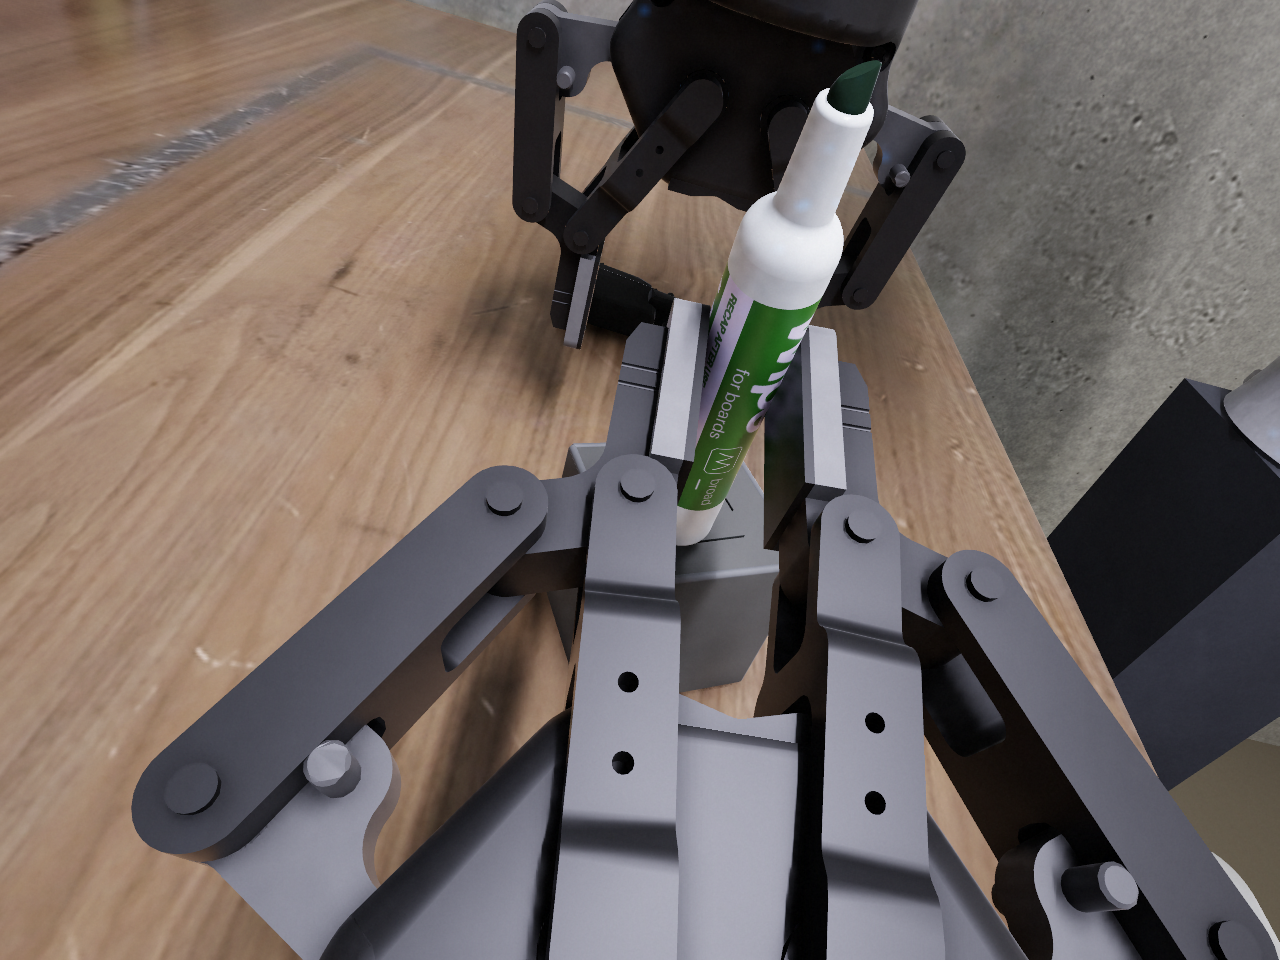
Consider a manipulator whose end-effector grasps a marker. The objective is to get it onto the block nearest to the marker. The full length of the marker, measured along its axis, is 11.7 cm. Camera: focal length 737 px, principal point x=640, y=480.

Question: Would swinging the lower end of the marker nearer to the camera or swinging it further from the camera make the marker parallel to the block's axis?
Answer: nearer
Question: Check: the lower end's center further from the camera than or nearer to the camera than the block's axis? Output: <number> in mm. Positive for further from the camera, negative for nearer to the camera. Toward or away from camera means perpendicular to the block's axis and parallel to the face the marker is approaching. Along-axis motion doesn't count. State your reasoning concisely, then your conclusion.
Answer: Lower end at x=678, y=514, block at x=685, y=502
Gap along the axis ≈ 6.4 mm
Pushed straight on, it lands at x=671, y=532
Its miss has a component of 32.7 px nearer to the camera
Scale that way ≈ 2.44 px/mm
Offset = 32.7 / 2.44 = 13.4 mm
Answer: -13.4
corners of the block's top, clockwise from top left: x=567, y=442, x=730, y=438, x=811, y=566, x=625, y=587
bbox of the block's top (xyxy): [567, 438, 811, 587]
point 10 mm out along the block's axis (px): x=695, y=475
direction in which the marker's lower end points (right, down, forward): [-0.15, 0.52, 0.84]
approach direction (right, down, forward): [-0.24, 0.74, 0.63]
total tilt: 18°
